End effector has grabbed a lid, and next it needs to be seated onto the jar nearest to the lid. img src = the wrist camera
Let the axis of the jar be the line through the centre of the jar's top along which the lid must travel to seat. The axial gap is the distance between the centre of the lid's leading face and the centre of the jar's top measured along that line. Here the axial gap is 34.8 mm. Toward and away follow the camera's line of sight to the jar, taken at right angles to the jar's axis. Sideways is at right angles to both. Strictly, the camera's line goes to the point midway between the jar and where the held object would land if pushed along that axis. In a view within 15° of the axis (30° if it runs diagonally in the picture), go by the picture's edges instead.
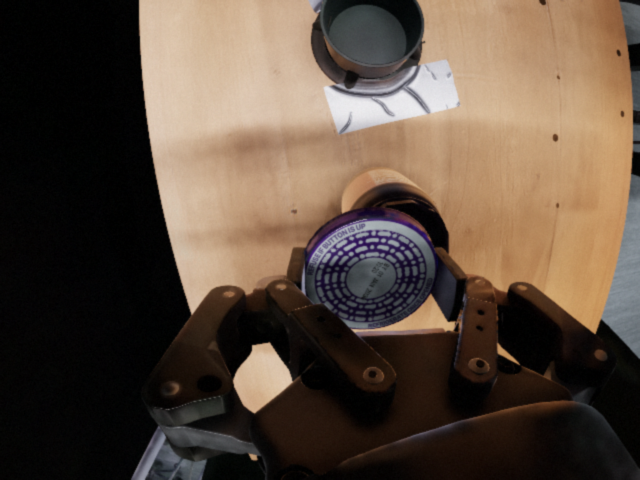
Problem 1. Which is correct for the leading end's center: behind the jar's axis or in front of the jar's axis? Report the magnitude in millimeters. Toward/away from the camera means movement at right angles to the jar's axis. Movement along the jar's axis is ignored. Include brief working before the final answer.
Leading end at [369, 269], jar at [403, 250]
Gap along the axis ≈ 34.8 mm
Pushed straight on, it lands at [363, 244]
Its miss has a component of 20.1 px toward the viewer
Scale that way ≈ 1.54 px/mm
Offset = 20.1 / 1.54 = 13.1 mm
Answer: in front, 13.1 mm
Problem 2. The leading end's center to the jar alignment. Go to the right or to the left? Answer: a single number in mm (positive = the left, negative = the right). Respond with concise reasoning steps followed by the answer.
Leading end at [369, 269], jar at [403, 250]
Gap along the axis ≈ 34.8 mm
Pushed straight on, it lands at [363, 244]
Its miss has a component of 35.2 px to the left
Scale that way ≈ 1.67 px/mm
Offset = 35.2 / 1.67 = 21.1 mm
Answer: -21.1
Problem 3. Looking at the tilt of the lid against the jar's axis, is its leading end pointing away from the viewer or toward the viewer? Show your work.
If it were straight, the lid would be seen about 26° from end-on
It's seen about 35° from end-on
Its rear end leans 35 - 26 = 9° away from the viewer, so its leading end points toward the viewer
Answer: toward
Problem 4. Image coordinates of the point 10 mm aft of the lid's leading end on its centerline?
[372, 281]
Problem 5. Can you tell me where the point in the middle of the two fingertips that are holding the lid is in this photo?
[365, 261]
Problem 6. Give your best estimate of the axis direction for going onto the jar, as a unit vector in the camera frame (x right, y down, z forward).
[0.05, -0.34, 0.94]
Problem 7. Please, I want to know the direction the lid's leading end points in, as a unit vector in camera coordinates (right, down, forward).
[-0.01, -0.48, 0.88]
